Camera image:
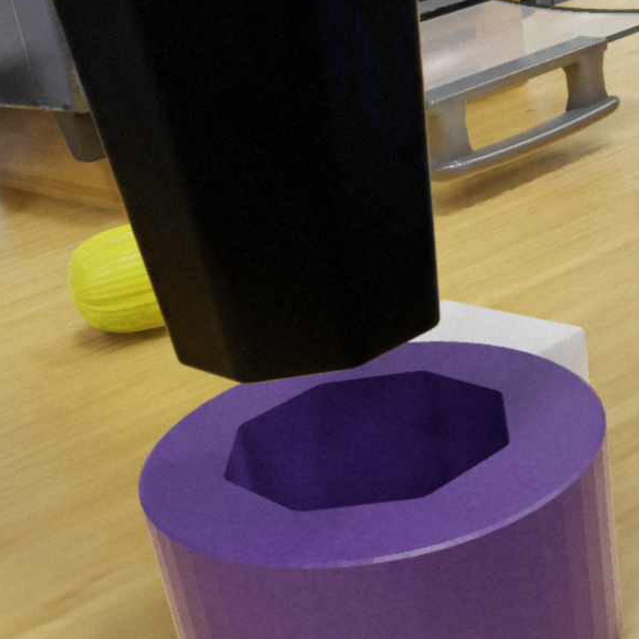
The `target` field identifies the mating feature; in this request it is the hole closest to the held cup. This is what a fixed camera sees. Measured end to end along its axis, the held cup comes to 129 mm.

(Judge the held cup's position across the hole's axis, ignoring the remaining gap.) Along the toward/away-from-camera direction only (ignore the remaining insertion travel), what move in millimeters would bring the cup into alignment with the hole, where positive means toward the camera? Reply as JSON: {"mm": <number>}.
{"mm": -13.7}
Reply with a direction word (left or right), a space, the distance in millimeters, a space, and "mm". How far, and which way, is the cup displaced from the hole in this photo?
left 6.9 mm
